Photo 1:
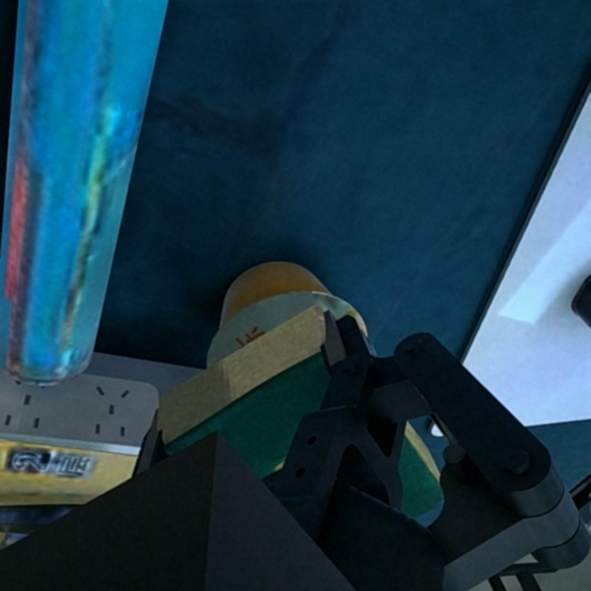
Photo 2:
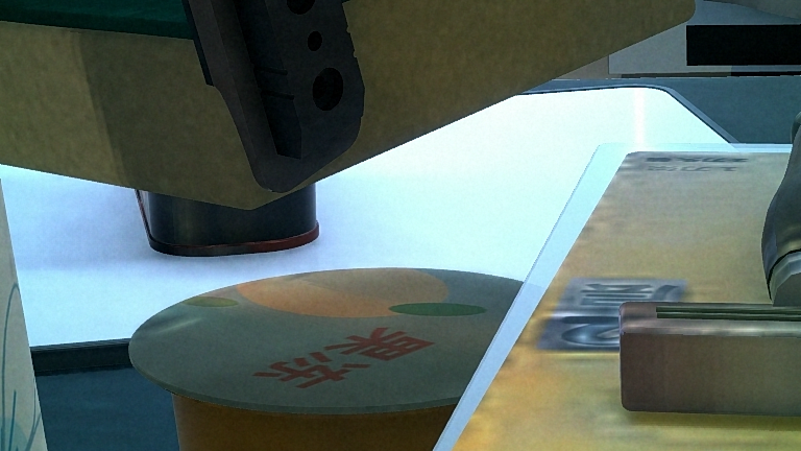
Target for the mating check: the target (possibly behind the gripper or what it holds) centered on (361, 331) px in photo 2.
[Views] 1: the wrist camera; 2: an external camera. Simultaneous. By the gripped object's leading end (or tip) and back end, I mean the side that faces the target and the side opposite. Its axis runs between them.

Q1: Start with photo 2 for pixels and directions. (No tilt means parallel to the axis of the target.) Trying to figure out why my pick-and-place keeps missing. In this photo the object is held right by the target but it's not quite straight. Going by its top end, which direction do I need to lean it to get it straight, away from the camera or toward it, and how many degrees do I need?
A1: Away from the camera, 3°
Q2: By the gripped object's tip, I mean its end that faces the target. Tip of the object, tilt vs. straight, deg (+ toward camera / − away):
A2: -3°
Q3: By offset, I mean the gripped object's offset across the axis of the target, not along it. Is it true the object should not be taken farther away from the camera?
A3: No
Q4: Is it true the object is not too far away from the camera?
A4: Yes
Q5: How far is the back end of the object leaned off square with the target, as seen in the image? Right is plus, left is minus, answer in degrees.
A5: -5°
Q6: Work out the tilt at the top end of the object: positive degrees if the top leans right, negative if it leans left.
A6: -5°
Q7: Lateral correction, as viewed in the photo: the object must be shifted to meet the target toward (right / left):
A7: Right
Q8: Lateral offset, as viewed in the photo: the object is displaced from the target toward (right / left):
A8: Left
